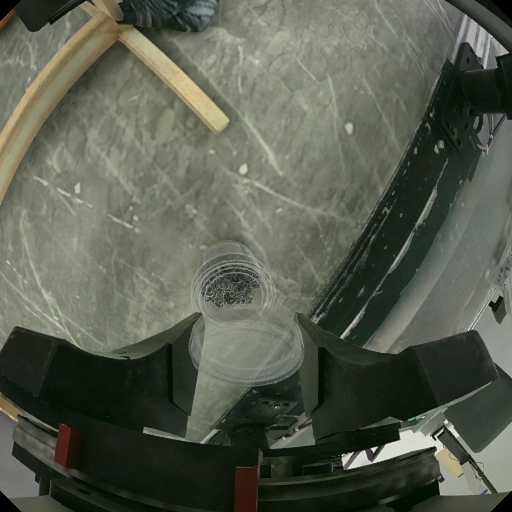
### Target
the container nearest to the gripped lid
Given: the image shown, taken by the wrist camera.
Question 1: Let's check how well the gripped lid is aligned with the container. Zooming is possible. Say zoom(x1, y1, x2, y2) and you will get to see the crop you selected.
zoom(120, 220, 340, 440)
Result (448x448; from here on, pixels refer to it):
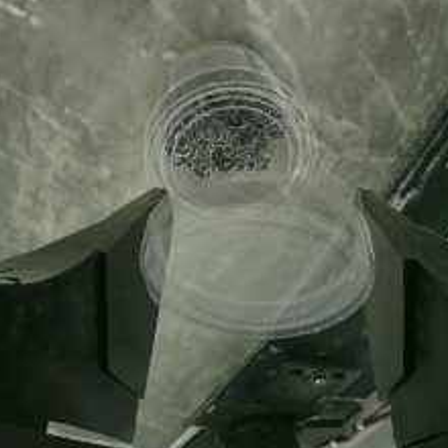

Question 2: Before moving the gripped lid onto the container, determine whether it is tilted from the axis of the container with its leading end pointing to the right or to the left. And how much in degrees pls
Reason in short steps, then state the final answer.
Leading end at [257, 249]
10 mm back along its center line: [256, 280]
If it were straight, that would be at [265, 275]
The difference has a component of 9.7 px to the left
At about 4.04 px/mm, that's 9.7 / 4.04 = 2.4 mm
Its tail end leans asin(2.4 / 10) = 14° that way, so its leading end points to the right
Final answer: right, 14°

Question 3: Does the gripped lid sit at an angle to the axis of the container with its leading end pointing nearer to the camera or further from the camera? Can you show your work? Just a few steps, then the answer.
Leading end at [257, 249]
10 mm back along its center line: [256, 280]
If it were straight, that would be at [265, 275]
The difference has a component of 3.6 px further from the camera
At about 2.72 px/mm, that's 3.6 / 2.72 = 1.3 mm
Its tail end leans asin(1.3 / 10) = 7° that way, so its leading end points nearer to the camera
Final answer: nearer

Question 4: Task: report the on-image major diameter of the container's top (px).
144 px

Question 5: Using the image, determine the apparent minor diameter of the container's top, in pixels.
121 px

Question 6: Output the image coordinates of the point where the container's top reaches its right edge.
[302, 144]

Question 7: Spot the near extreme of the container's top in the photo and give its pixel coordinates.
[216, 98]

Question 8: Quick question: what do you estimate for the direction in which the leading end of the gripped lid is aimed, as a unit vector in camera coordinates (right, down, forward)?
[0.01, -0.52, 0.85]

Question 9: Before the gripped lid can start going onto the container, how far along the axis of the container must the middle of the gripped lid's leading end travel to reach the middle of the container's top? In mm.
44.0 mm

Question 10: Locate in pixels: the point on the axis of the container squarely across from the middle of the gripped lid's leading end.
[255, 249]

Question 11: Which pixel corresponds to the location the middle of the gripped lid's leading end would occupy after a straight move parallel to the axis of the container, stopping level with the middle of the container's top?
[234, 162]
